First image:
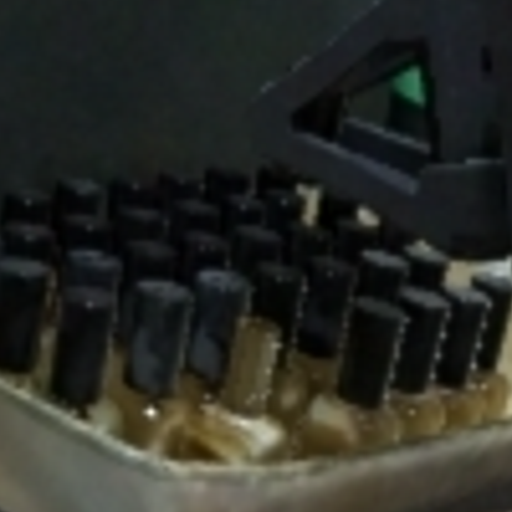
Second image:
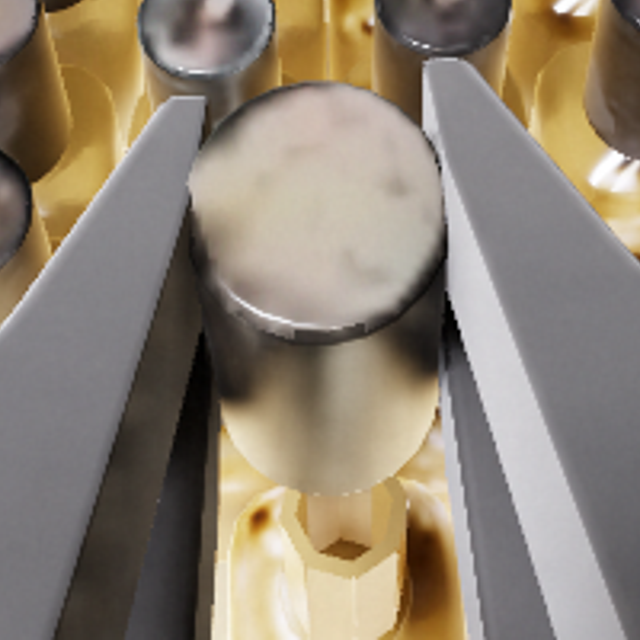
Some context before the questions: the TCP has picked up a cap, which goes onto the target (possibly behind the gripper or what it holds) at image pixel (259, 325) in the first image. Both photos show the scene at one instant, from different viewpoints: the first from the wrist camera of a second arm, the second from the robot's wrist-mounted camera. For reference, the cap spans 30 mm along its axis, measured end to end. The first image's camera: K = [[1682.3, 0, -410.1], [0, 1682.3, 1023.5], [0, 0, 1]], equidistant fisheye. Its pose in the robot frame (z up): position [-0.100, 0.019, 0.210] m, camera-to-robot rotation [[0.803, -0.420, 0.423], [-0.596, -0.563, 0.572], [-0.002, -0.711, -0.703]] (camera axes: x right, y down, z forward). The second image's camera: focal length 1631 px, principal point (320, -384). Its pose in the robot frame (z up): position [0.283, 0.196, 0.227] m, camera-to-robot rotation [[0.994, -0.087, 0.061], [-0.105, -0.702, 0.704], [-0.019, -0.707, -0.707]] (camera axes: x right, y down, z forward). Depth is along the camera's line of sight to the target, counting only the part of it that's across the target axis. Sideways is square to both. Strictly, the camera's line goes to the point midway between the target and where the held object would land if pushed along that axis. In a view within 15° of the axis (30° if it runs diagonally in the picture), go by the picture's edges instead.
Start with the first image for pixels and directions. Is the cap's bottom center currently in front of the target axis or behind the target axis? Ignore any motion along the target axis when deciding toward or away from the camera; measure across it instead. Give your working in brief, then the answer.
The first image: bottom at (299, 179), target at (259, 325)
The second image: bottom at (328, 379), target at (343, 507)
Let g be the gap along the axis, d the offset away from the first image's camera, and s the offset to the right in the first image
s ≈ 3.2 mm
In the first image it looks 40.5 mm out along the axis: 0.95 g + 0.31 d = 40.5
In the second image it looks -0.8 mm across the axis (right is positive): 0.82 d + 0.57 s = -0.8
Solving: g = 43.7 mm, d = -3.2 mm
=> In front
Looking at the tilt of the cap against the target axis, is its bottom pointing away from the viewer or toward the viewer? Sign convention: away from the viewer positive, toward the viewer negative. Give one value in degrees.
1
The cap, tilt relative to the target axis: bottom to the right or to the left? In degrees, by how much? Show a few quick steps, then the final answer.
Bottom at (299, 179)
10 mm back along its center line: (306, 143)
If it were straight, that would be at (305, 143)
The difference has a component of 0.6 px to the right
At about 3.94 px/mm, that's 0.6 / 3.94 = 0.2 mm
Its upper end leans asin(0.2 / 10) = 1° that way, so its bottom points to the left
=> Left, 1 degree
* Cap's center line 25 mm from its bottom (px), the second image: (319, 231)
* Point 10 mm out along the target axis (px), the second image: (342, 471)
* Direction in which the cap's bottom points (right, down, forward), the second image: [0.03, 0.69, 0.72]
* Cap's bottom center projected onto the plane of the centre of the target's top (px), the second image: (335, 562)
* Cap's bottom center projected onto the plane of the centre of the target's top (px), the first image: (270, 332)
